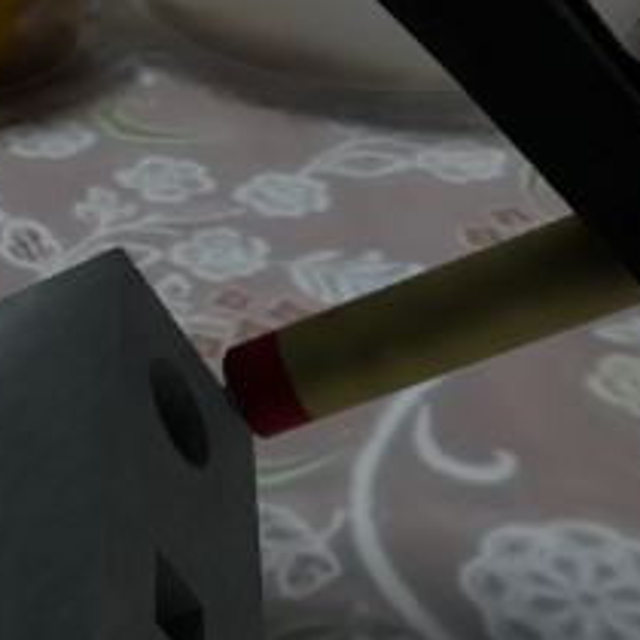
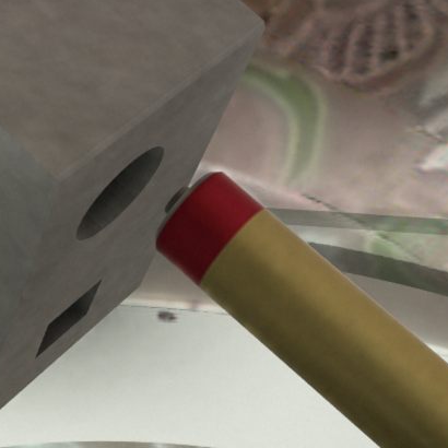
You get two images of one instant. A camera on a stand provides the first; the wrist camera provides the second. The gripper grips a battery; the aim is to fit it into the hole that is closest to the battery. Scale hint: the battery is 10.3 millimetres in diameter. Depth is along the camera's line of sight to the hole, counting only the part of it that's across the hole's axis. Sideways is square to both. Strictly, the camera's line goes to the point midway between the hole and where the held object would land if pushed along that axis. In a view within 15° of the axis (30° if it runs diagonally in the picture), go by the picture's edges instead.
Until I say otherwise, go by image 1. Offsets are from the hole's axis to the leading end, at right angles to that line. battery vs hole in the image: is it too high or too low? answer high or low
low

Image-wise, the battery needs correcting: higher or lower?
Higher

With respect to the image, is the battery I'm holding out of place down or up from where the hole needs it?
down

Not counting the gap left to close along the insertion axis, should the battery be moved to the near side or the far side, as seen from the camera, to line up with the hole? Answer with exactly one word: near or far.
near

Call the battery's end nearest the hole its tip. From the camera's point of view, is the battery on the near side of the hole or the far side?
The far side.

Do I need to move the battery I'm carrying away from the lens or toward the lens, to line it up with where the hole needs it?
I need to move it toward the lens.
